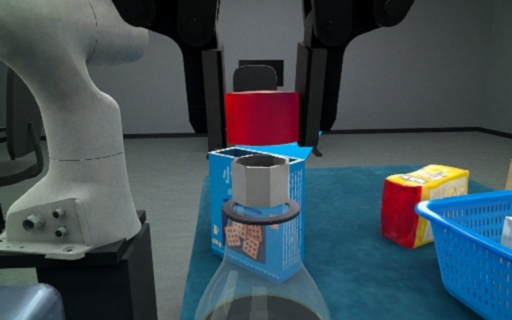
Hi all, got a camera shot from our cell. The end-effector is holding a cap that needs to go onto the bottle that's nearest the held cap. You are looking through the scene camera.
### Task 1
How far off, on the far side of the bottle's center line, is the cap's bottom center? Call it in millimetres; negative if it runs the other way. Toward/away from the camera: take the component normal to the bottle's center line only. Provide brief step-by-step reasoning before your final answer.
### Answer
Bottom at [262, 139], bottle at [260, 160]
Gap along the axis ≈ 8.2 mm
Pushed straight on, it lands at [262, 159]
Its miss has a component of 1.4 px further from the camera
Scale that way ≈ 0.56 px/mm
Offset = 1.4 / 0.56 = 2.5 mm
Answer: +2.5
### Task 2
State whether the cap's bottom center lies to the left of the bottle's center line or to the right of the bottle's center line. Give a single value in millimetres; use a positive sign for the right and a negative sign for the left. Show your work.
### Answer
Bottom at [262, 139], bottle at [260, 160]
Gap along the axis ≈ 8.2 mm
Pushed straight on, it lands at [262, 159]
Its miss has a component of 1.4 px to the right
Scale that way ≈ 2.43 px/mm
Offset = 1.4 / 2.43 = 0.6 mm
Answer: +0.6
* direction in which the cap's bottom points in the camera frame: [0.02, 0.98, 0.21]
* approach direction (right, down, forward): [0.01, 0.97, 0.23]
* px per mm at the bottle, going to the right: 2.5
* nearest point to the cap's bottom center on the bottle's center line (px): [260, 140]
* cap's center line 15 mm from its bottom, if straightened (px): [261, 102]
